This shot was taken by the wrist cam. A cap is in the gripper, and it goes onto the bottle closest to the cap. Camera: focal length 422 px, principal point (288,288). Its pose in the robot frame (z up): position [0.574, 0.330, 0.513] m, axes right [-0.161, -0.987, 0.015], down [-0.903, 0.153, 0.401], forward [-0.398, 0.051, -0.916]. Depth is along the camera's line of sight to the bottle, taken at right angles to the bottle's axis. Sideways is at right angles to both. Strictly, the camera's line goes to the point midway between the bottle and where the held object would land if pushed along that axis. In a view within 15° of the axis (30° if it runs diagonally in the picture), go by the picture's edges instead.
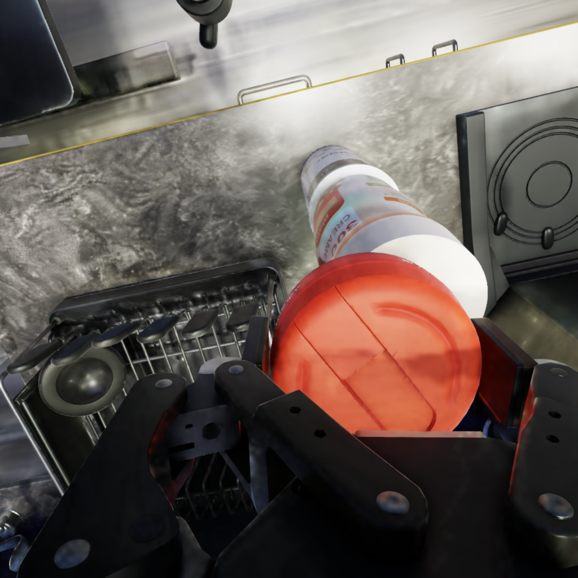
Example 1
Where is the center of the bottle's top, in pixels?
(411,309)
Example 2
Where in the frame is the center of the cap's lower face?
(363,342)
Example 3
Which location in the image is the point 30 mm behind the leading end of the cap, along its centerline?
(378,380)
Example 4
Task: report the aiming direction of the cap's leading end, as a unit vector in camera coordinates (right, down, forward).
[0.00, -0.31, 0.95]
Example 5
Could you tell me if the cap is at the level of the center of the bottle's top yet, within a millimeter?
No
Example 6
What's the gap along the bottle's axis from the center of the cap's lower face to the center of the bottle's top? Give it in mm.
17.9 mm
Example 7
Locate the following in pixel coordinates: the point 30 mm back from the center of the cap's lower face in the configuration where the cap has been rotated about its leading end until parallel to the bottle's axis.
(378,388)
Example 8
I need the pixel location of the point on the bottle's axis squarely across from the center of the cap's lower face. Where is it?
(424,329)
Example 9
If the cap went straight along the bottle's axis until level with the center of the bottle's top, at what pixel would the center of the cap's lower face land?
(356,321)
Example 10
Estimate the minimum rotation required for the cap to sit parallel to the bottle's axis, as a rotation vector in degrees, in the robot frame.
[0, -6, 0]
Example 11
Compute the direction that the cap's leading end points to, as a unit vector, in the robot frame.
[-0.10, 0.00, -1.00]
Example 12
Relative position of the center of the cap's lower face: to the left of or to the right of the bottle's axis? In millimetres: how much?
Left, 24.2 mm
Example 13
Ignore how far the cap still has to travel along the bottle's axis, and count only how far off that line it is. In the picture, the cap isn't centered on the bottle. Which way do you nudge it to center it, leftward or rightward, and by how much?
Rightward, 24.2 mm
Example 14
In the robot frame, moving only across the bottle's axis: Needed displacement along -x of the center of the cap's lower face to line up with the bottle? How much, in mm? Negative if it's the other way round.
-2.2
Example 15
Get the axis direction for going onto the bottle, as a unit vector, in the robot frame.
[0.00, 0.00, -1.00]
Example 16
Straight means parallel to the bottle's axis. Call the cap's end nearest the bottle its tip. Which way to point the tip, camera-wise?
Toward the camera.
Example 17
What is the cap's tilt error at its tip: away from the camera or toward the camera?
The tip is off by 5° away from the camera.
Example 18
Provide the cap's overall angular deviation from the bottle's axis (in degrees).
6°
